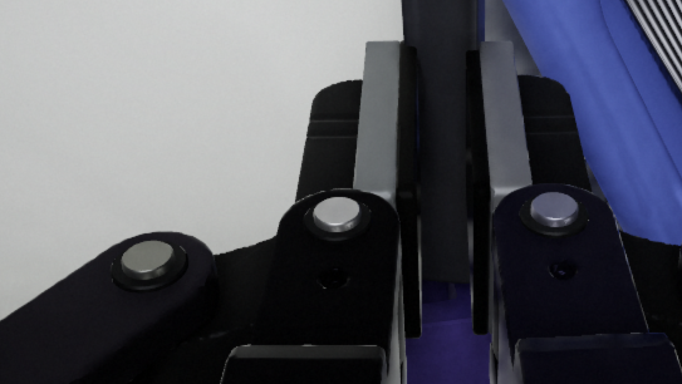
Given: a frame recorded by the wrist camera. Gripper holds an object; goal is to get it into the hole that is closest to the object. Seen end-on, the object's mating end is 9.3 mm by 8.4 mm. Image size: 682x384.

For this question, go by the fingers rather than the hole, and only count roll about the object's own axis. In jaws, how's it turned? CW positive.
+10°
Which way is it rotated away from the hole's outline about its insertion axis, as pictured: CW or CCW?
CW
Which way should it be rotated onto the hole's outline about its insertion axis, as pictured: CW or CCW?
CCW
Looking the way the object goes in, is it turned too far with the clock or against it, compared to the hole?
With it
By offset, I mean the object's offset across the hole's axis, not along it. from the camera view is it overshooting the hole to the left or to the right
to the right
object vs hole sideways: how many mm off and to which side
5 mm, right
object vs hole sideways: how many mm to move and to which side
5 mm, left
